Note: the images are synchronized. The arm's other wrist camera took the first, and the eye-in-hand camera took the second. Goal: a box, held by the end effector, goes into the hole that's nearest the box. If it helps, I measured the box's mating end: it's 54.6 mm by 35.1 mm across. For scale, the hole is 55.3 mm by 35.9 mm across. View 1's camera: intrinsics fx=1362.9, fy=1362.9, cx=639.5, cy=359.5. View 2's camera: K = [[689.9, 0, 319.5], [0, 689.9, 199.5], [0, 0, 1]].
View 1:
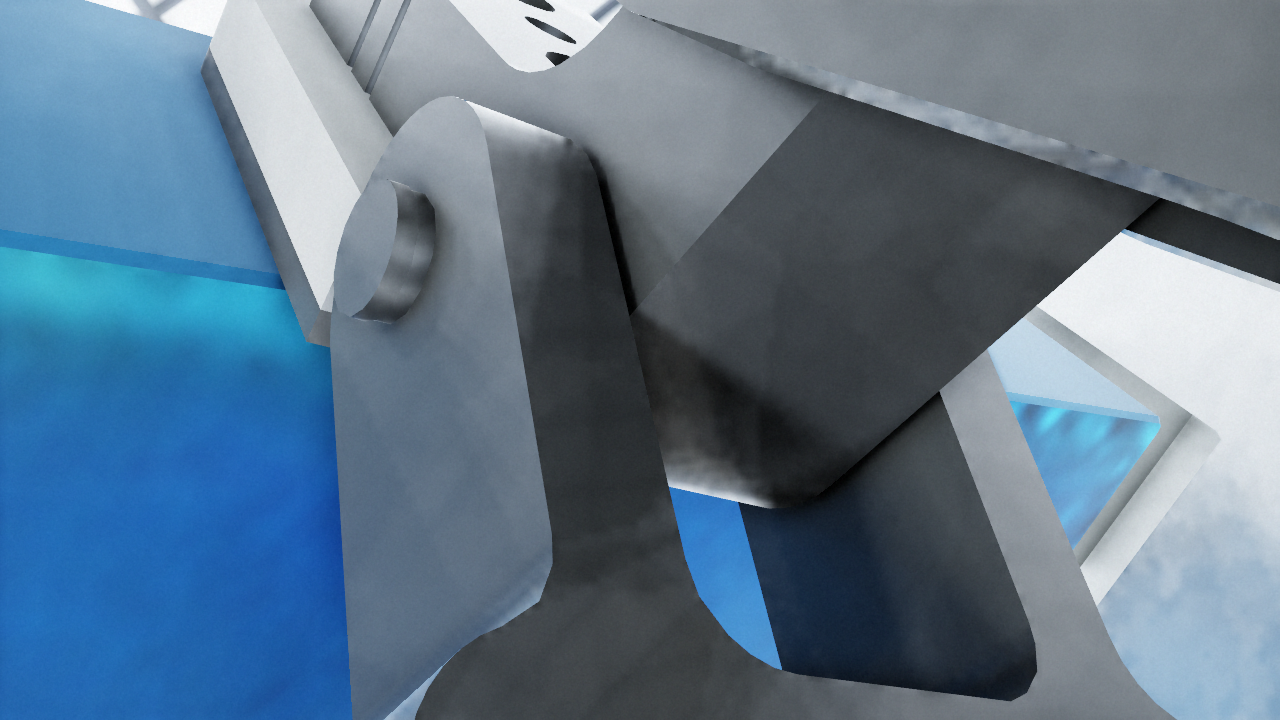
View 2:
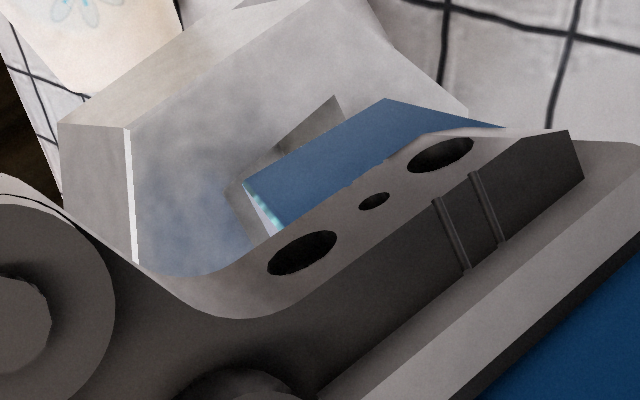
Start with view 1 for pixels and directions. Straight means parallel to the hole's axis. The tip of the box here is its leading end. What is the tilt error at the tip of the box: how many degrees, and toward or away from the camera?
19° away from the camera

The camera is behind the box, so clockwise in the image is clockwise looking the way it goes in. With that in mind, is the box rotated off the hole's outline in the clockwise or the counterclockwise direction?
It's rotated off in the clockwise direction.

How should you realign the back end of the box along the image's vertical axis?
Tilt it up

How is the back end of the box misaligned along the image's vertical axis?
Tilted down

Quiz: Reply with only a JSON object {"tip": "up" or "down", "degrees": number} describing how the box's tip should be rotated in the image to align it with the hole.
{"tip": "down", "degrees": 13}
